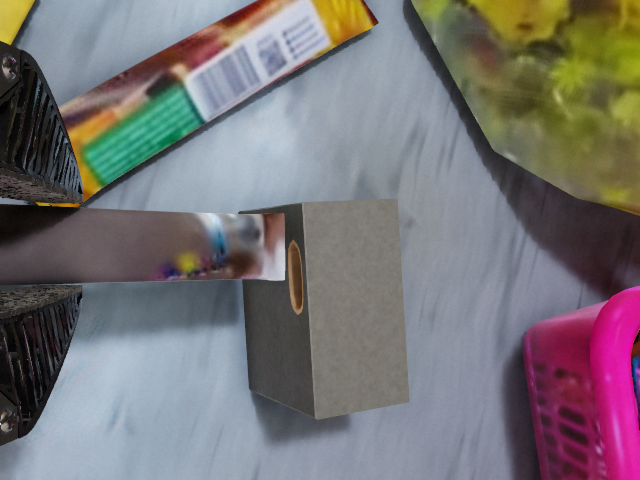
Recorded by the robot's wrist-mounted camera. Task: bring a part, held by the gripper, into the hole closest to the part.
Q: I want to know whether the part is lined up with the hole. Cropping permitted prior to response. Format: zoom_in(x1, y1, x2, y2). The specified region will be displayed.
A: zoom_in(0, 50, 390, 440)
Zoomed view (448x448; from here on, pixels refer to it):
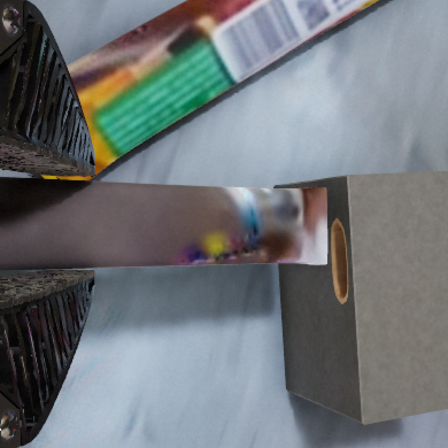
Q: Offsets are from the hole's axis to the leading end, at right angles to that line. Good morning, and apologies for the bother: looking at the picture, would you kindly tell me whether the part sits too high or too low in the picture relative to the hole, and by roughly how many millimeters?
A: Too high, by 10.6 mm
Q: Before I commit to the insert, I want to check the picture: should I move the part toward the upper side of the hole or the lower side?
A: Move it toward the lower side in the picture.
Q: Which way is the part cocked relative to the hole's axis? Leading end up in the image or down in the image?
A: down
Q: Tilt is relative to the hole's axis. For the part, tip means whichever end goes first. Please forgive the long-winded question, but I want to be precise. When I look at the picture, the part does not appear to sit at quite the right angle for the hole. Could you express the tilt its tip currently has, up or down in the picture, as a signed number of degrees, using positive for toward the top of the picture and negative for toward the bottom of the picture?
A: -3.3°
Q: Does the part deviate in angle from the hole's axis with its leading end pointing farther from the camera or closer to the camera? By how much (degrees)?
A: farther, 12.5°
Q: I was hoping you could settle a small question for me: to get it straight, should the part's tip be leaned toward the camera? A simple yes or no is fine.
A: Yes
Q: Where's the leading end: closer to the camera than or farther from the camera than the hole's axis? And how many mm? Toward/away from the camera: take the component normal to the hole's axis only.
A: closer, 8.0 mm
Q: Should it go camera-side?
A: No.
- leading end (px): (327, 226)
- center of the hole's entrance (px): (339, 261)
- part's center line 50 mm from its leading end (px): (166, 224)
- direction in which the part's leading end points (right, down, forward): [0.77, 0.01, 0.64]
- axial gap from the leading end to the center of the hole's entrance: 6.7 mm
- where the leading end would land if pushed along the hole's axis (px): (348, 224)
